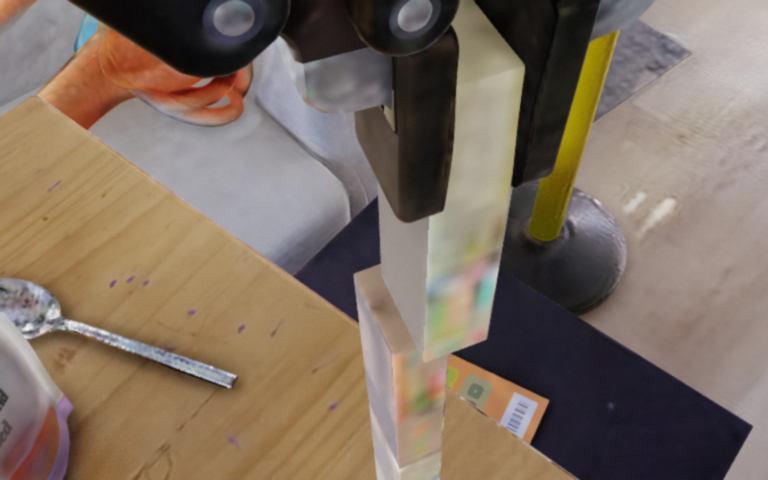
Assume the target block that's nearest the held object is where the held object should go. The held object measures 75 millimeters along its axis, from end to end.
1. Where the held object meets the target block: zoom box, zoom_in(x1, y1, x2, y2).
zoom_in(310, 150, 590, 430)
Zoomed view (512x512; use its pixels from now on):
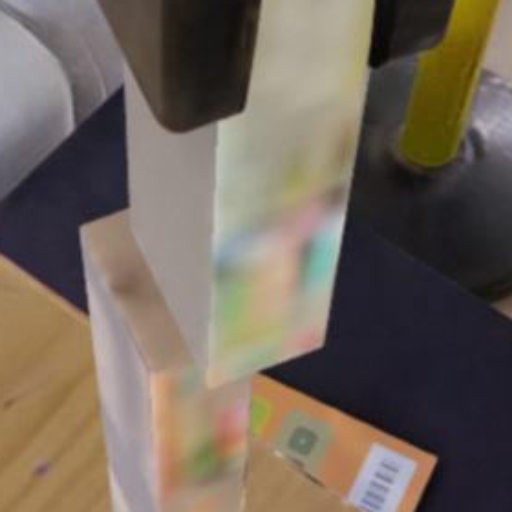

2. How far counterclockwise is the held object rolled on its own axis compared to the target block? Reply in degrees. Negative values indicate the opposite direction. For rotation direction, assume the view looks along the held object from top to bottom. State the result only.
-1

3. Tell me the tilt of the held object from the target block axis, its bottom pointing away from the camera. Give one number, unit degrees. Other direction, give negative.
-1

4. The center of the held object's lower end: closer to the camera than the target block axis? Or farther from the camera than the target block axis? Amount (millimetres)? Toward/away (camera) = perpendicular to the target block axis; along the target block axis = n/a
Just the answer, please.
Closer, 7 mm

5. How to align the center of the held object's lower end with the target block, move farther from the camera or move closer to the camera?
Farther
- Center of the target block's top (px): (166, 277)
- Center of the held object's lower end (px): (224, 286)
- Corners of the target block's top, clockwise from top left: (76, 224), (179, 186), (261, 334), (151, 377)
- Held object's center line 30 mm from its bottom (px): (232, 132)
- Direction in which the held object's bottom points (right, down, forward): [0.02, 0.60, 0.80]

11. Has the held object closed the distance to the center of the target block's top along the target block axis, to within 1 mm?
No
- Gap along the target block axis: 10 mm
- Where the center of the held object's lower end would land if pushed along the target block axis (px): (222, 326)
